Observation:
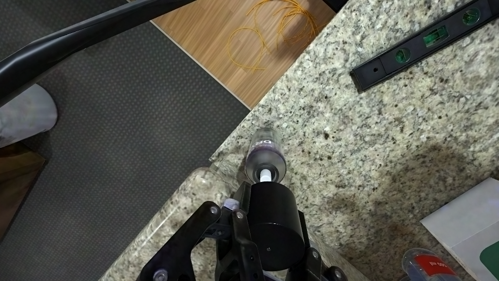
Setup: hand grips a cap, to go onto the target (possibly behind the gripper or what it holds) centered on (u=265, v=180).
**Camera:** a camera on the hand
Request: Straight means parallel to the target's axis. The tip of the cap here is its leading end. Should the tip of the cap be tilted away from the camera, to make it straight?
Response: Yes
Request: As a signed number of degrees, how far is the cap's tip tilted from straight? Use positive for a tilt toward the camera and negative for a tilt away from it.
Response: +9°
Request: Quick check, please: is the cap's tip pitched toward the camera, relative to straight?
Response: Yes
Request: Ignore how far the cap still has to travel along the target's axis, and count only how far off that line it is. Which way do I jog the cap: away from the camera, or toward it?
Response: toward
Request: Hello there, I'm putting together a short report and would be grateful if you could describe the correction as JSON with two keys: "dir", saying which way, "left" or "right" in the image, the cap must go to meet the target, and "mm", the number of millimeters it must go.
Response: {"dir": "left", "mm": 2.3}
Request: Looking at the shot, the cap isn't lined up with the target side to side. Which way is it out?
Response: Right
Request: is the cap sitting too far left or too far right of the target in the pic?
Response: too far right
